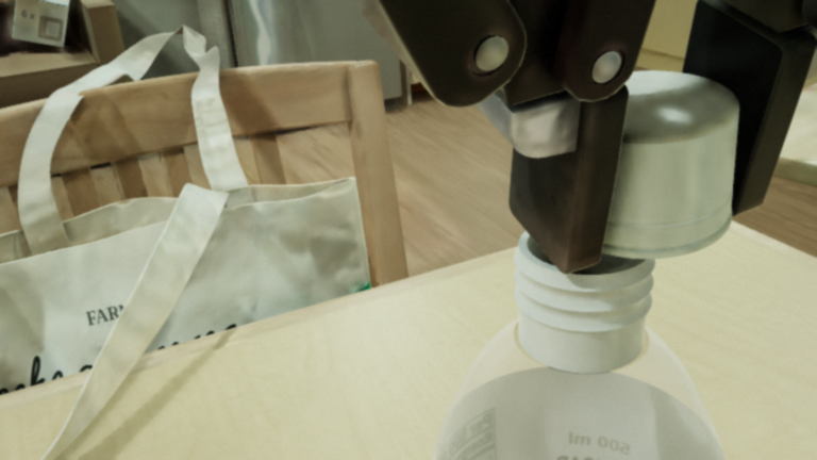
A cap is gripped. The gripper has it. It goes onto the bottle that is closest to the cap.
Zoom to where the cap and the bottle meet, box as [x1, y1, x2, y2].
[400, 0, 810, 410]
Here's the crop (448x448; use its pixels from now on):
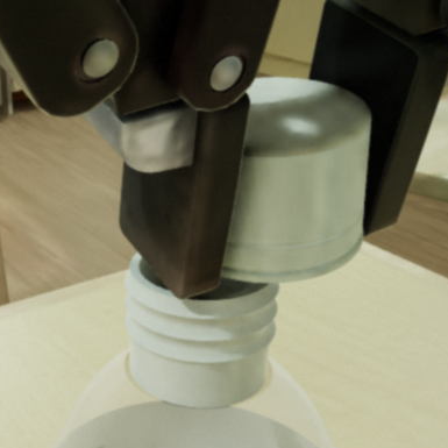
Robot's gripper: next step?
Swing the cap's back end 6 degrees farther from the camera, pivoting on its bottom. Shift the cap 10.3 mm left and 4.4 mm closer to the camera. Then push it straight on.
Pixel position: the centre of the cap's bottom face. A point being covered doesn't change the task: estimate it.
(263, 233)
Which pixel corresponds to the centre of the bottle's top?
(201, 266)
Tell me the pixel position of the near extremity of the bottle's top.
(196, 300)
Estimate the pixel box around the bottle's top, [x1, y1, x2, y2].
[130, 237, 275, 300]
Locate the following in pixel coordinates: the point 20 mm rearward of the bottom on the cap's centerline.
(267, 127)
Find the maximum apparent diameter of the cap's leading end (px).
192 px
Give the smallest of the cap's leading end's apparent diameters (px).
93 px
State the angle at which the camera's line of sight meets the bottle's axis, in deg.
64 degrees
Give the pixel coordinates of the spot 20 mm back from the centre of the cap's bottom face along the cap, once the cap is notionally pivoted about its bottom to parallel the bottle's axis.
(271, 123)
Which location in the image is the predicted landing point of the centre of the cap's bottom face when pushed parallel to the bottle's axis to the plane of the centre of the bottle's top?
(261, 258)
